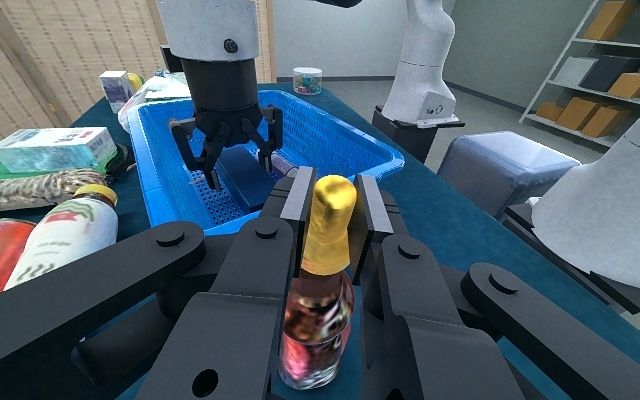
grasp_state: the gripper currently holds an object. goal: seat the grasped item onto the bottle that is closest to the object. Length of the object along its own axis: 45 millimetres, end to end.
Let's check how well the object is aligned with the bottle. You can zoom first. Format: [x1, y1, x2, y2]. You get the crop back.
[210, 130, 390, 310]
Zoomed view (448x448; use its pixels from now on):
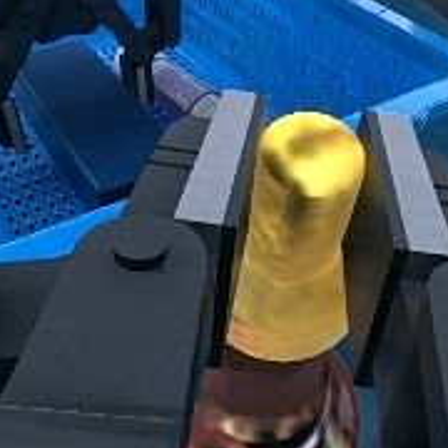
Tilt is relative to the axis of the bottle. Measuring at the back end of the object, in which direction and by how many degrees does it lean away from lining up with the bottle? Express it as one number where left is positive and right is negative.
-3°
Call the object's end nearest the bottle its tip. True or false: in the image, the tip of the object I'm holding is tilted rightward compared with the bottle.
False
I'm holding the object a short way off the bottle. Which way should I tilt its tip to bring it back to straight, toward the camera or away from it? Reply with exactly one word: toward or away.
toward
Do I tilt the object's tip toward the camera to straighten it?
Yes.
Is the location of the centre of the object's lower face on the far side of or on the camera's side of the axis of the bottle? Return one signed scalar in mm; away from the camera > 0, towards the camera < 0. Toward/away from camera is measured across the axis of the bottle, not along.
4.8
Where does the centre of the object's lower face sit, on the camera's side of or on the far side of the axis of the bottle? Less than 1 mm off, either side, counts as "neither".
Far side
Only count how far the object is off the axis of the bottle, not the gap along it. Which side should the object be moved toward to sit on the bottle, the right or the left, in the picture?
left
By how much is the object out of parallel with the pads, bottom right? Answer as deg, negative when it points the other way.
-1
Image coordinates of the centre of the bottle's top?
[260, 319]
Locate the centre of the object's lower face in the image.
[279, 278]
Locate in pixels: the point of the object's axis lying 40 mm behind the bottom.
[307, 171]
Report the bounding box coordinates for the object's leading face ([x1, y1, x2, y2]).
[195, 206, 362, 363]
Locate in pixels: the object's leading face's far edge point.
[286, 206]
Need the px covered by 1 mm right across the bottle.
4.7
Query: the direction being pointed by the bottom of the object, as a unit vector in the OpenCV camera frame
[-0.10, 0.55, 0.83]
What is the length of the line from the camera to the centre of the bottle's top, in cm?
12.5 cm
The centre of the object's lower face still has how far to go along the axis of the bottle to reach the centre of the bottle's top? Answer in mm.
8.3 mm
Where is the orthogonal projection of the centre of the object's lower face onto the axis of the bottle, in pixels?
[262, 295]
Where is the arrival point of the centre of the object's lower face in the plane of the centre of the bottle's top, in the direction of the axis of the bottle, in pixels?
[277, 303]
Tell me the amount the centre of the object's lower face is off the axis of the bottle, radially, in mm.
5.7 mm
